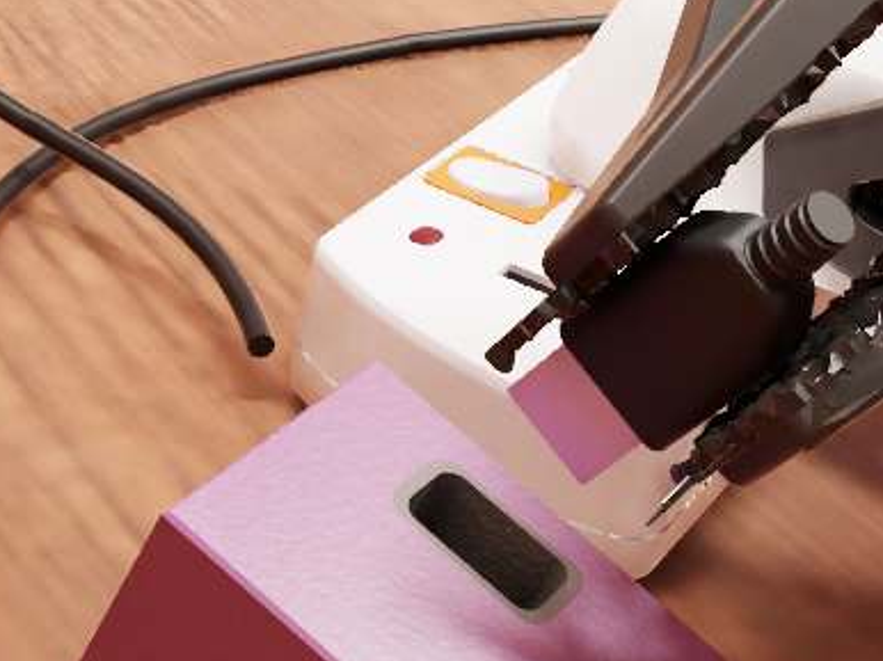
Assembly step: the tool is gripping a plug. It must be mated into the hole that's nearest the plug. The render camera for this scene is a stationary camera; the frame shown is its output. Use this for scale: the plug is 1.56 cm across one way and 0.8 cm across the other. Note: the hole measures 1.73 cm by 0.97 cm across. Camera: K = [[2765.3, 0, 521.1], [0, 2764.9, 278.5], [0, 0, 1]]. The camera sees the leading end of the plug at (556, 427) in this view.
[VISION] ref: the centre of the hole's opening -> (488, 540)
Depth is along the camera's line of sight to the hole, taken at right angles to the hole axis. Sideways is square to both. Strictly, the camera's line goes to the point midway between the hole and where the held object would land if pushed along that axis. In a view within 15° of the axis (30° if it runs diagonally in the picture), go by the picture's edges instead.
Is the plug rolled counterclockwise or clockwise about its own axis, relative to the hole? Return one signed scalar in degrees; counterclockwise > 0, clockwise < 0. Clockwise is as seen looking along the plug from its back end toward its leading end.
-1
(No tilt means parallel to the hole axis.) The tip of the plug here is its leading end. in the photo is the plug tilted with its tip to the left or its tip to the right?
left
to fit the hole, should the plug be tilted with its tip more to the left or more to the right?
right
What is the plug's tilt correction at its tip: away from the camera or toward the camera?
The tip needs 9° toward the camera.
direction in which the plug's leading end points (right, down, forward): [-0.54, 0.46, 0.71]
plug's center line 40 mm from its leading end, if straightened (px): (753, 134)
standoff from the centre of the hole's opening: 0.0182 m
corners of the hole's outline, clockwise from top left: (399, 505), (449, 465), (575, 573), (528, 617)
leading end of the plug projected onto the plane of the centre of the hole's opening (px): (478, 544)
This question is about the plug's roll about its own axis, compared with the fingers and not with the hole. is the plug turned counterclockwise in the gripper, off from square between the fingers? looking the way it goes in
no
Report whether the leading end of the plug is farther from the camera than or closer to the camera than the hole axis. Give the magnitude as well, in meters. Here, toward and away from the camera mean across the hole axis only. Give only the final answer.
closer, 0.0014 m
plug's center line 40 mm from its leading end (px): (807, 235)
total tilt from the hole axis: 16 degrees
